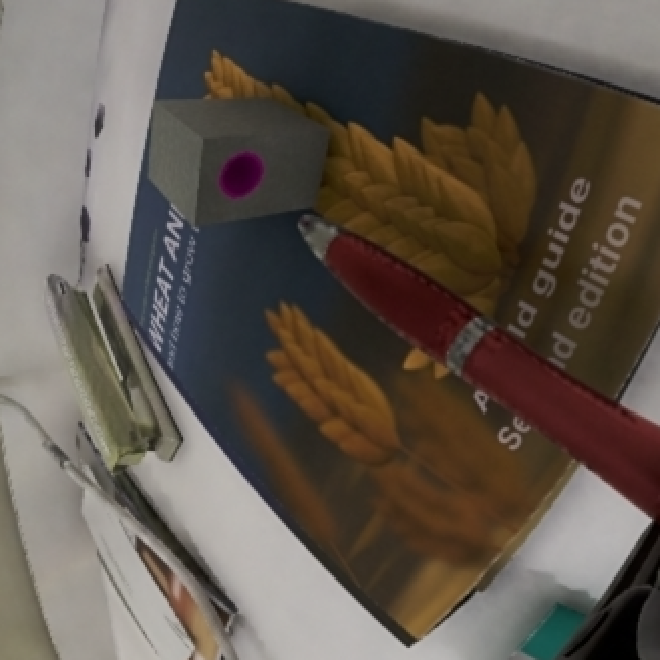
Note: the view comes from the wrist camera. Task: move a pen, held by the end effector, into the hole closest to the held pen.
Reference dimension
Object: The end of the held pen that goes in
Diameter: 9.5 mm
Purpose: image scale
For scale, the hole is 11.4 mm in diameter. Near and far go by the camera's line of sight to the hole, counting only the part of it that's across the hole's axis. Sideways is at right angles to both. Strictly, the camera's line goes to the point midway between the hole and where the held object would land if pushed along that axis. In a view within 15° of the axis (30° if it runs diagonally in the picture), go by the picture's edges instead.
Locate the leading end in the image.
[303, 222]
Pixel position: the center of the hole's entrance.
[241, 175]
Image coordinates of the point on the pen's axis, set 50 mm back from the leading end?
[456, 334]
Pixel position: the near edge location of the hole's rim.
[228, 165]
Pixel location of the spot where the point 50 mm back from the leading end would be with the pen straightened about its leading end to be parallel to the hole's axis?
[462, 337]
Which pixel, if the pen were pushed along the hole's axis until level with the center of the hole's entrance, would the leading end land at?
[250, 181]
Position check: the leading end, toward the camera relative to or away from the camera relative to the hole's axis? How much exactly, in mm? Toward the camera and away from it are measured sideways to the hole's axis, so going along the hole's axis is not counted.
away, 3.7 mm
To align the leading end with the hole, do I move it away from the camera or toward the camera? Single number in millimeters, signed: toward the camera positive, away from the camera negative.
3.7
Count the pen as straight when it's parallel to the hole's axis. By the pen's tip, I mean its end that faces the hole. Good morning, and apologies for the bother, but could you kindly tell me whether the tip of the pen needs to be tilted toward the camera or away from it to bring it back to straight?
Toward
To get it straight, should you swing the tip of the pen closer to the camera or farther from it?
closer
